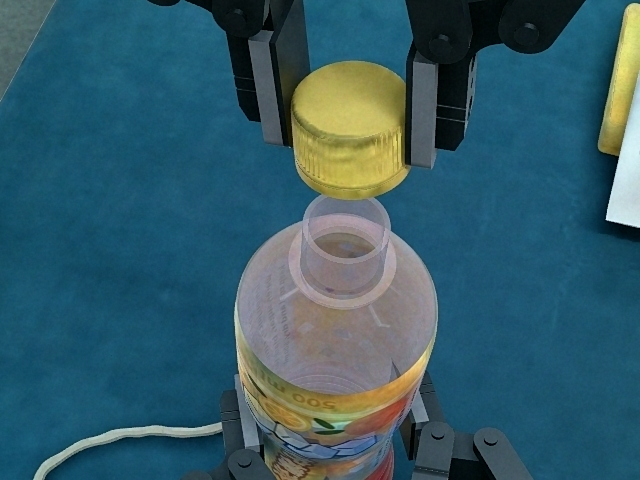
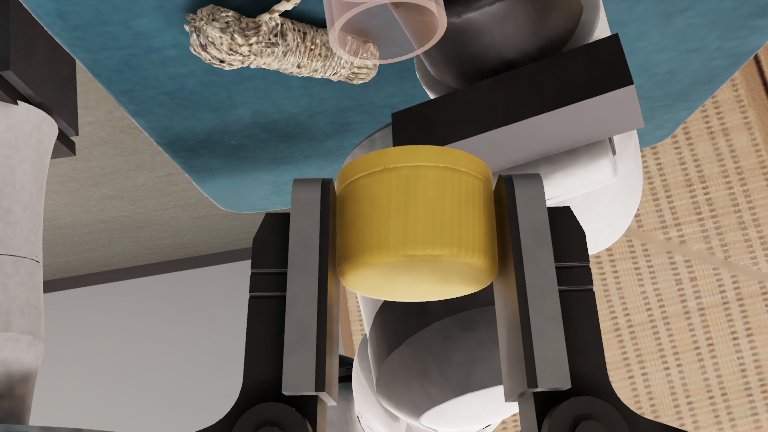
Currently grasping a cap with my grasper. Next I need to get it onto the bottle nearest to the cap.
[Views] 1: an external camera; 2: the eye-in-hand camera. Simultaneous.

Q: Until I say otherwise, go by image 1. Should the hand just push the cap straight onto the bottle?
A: No. Swing the cap's tail end 8° right and 8° closer to the camera, pivoting on its leading end. Then guide it straight on.
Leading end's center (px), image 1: (353, 156)
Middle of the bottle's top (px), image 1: (346, 225)
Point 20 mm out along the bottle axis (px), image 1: (352, 186)
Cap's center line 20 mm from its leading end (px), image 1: (350, 98)
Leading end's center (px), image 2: (413, 183)
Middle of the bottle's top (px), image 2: (388, 33)
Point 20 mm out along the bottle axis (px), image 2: (404, 119)
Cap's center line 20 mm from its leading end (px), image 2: (417, 280)
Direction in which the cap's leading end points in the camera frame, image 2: [-0.01, -0.92, 0.39]
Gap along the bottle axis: 33.7 mm
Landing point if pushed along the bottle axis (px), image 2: (385, 34)
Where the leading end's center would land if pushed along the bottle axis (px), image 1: (344, 224)
